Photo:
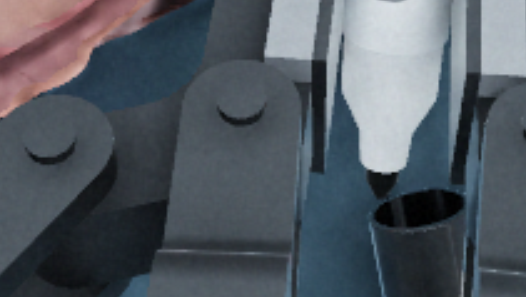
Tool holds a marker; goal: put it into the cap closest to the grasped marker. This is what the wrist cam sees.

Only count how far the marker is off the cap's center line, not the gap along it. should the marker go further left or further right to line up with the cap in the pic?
further right

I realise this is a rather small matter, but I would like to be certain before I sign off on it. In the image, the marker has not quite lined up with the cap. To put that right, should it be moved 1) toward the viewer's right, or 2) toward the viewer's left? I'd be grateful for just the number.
1

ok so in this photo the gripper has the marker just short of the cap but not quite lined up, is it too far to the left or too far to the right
too far to the left

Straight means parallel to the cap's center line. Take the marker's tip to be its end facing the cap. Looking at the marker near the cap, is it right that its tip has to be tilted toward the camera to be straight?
Yes

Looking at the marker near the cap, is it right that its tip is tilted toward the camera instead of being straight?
No

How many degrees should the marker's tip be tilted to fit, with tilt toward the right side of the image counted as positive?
13°

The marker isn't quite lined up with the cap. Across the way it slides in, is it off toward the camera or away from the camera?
toward

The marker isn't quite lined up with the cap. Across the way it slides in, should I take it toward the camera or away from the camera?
away

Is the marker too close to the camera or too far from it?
Too close
